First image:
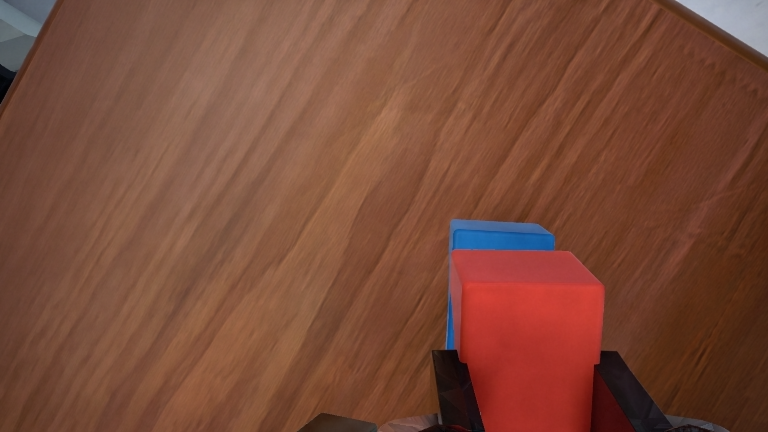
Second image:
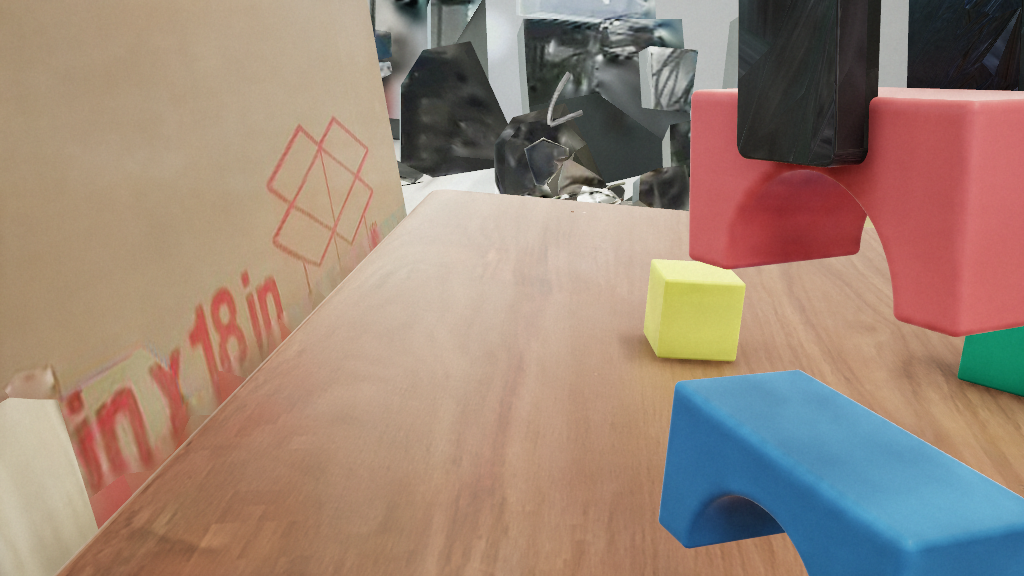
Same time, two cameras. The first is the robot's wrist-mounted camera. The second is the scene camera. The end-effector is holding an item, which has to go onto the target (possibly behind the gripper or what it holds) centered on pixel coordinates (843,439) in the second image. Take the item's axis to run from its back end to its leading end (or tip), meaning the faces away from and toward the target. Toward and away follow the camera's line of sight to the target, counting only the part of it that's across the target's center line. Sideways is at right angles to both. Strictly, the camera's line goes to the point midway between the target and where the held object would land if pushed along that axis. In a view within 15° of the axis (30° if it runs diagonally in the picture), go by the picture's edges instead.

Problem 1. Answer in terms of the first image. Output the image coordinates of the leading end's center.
x=505, y=365
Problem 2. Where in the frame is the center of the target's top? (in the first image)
x=498, y=336
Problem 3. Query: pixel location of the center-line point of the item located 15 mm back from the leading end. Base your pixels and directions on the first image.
x=515, y=391
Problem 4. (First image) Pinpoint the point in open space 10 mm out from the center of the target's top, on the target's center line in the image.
x=501, y=346
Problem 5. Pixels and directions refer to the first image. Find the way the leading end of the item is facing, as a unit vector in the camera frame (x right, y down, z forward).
[0.01, -0.20, 0.98]
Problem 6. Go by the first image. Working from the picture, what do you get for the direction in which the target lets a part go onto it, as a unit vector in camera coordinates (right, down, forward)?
[0.06, -0.10, 0.99]
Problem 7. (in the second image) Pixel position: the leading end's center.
x=872, y=283
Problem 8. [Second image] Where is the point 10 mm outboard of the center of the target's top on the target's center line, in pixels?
x=853, y=382
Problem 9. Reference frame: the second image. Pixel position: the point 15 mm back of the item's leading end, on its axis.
x=878, y=187
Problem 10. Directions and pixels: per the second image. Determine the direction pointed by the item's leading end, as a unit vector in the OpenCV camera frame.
[0.02, 0.98, 0.22]
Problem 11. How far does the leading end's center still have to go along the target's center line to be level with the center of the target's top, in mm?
26 mm
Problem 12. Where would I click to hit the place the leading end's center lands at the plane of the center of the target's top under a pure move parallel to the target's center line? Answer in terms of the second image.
x=845, y=438
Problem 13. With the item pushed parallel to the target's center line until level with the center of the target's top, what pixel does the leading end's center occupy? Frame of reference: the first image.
x=495, y=337
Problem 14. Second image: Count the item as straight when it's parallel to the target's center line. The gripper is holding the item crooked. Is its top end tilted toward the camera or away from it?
away
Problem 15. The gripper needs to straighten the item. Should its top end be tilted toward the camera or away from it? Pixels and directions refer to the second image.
toward
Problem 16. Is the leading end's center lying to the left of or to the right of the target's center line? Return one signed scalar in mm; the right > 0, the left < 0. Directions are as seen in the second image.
0
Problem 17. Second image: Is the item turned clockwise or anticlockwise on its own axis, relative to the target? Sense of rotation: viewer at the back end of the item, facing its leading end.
anticlockwise
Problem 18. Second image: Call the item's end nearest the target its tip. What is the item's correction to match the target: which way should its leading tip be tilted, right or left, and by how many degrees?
Left, 6 degrees
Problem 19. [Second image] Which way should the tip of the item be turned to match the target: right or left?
Left
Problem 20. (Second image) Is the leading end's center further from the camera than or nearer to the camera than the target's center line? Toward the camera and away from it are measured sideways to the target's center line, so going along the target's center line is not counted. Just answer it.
further
